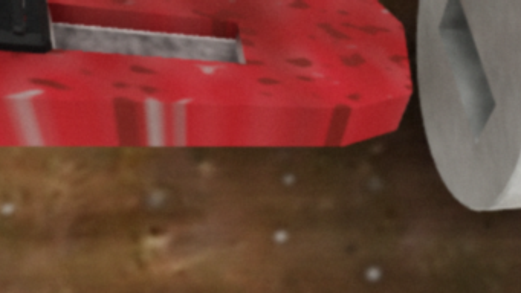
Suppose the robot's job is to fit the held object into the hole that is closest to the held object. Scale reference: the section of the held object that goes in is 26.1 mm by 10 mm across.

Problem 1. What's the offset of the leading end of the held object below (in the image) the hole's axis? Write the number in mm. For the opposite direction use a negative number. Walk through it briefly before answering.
Leading end at (402, 66), hole at (465, 63)
Gap along the axis ≈ 11.7 mm
Pushed straight in, it lands at (461, 68)
Its miss has a component of 4.8 px toward the bottom of the picture
Scale that way ≈ 5.65 px/mm
Offset = 4.8 / 5.65 = 0.8 mm
Final answer: 0.8
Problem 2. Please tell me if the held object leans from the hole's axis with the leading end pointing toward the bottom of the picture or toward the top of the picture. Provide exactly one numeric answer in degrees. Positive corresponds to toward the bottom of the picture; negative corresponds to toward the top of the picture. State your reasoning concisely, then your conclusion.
Leading end at (402, 66)
50 mm back along its center line: (71, 38)
If it were straight, that would be at (75, 56)
The difference has a component of 18.3 px toward the top of the picture
At about 7.57 px/mm, that's 18.3 / 7.57 = 2.4 mm
Its rear end leans asin(2.4 / 50) = 3° that way, so its leading end points toward the bottom of the picture
Final answer: 3
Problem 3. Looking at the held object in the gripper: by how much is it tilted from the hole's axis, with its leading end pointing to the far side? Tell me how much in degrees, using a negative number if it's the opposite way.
2
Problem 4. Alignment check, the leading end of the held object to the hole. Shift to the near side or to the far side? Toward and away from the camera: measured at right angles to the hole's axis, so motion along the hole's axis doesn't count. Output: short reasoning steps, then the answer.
Leading end at (402, 66), hole at (465, 63)
Gap along the axis ≈ 11.7 mm
Pushed straight in, it lands at (461, 68)
Its miss has a component of 3.6 px to the far side
Scale that way ≈ 2.08 px/mm
Offset = 3.6 / 2.08 = 1.7 mm
Final answer: near side
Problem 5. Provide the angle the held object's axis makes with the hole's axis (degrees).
3°
